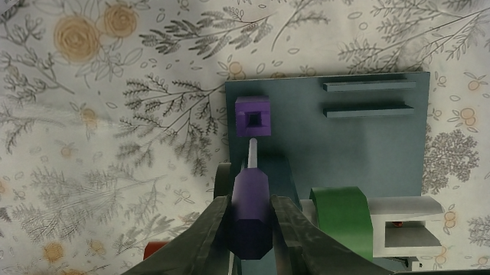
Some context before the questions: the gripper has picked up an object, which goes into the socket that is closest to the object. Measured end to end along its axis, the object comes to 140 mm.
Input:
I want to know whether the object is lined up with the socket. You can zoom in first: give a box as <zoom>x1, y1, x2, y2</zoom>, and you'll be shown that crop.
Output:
<zoom>190, 90, 290, 190</zoom>
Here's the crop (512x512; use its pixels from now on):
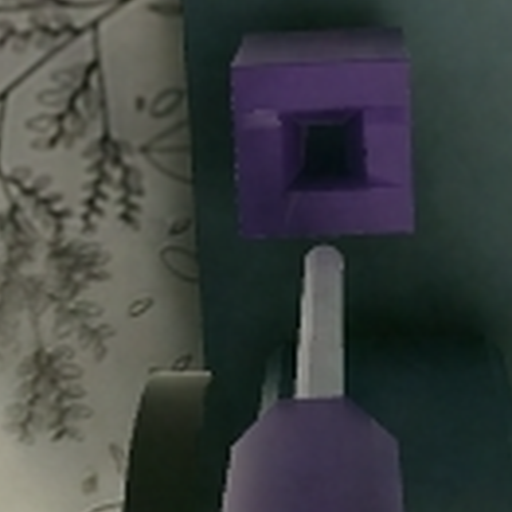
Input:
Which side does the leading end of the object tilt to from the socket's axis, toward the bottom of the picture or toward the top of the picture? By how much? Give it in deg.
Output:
Down, 0.5 degrees
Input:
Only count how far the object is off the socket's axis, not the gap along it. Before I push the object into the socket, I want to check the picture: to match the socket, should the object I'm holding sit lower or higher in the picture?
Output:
higher
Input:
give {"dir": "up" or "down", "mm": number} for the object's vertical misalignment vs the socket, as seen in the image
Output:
{"dir": "down", "mm": 13.7}
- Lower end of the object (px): x=324, y=259
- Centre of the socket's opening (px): x=323, y=150
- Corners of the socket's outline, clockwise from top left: x=283, y=114, x=359, y=110, x=362, y=185, x=286, y=188
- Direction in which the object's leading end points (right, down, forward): [0.03, -0.24, 0.97]
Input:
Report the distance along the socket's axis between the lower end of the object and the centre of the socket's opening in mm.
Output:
Unclear when looking along the axis: probably 0 to 14 mm. A look from the side would settle it.
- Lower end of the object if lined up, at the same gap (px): x=321, y=165
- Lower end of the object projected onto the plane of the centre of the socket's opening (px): x=325, y=240
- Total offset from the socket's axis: 13.7 mm
